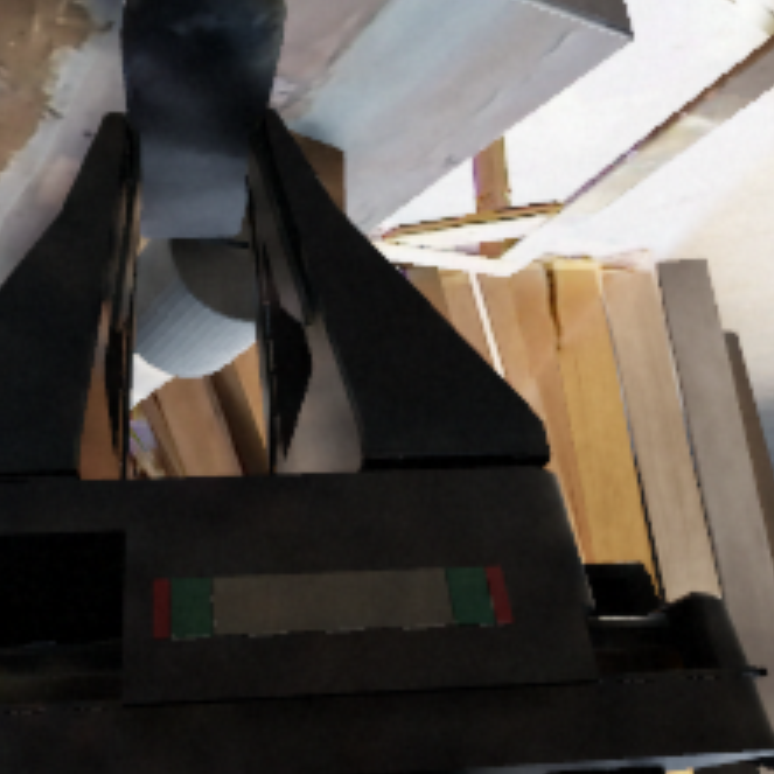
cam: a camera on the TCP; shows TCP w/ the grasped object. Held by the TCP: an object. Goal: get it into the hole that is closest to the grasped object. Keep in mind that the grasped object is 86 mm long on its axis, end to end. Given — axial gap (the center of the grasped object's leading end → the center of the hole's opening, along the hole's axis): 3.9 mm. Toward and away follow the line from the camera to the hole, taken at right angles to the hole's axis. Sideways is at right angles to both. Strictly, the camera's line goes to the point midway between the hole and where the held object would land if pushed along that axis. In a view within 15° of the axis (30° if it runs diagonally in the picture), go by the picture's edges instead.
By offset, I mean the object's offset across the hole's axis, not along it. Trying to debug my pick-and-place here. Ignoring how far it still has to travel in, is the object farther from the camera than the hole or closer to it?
Closer
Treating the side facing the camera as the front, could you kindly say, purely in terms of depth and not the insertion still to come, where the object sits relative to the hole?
In front of it
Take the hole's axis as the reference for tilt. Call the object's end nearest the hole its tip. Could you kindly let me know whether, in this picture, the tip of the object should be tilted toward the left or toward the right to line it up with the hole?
The tip should be tilted toward the left.
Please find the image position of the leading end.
x=189, y=236
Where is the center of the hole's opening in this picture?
x=245, y=244
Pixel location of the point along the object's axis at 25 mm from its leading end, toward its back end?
x=192, y=183
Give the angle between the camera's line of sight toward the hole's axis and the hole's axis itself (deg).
32
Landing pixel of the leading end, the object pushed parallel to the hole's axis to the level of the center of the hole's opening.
x=184, y=243
